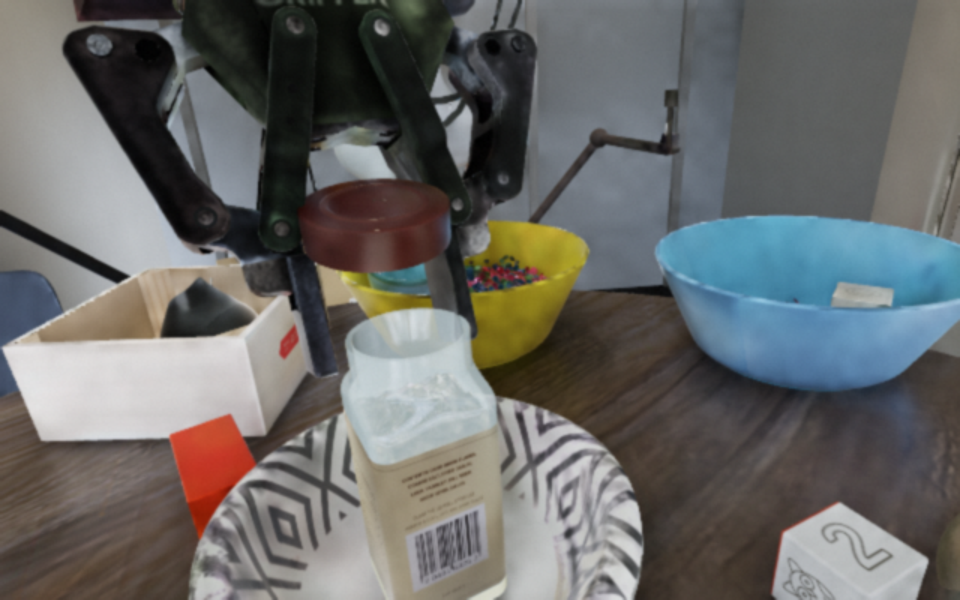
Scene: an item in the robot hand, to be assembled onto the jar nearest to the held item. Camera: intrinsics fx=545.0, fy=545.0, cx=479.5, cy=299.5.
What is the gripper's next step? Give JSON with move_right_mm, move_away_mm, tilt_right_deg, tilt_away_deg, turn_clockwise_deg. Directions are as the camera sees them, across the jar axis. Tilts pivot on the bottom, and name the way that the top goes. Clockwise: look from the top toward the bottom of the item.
{"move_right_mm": 5.4, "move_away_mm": -9.5, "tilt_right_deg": -2, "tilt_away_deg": 10, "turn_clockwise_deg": 0}

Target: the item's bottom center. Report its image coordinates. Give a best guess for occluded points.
(378, 239)

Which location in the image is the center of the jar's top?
(408, 332)

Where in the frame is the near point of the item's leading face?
(381, 273)

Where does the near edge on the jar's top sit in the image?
(413, 360)

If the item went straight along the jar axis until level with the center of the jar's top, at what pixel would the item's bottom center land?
(389, 322)
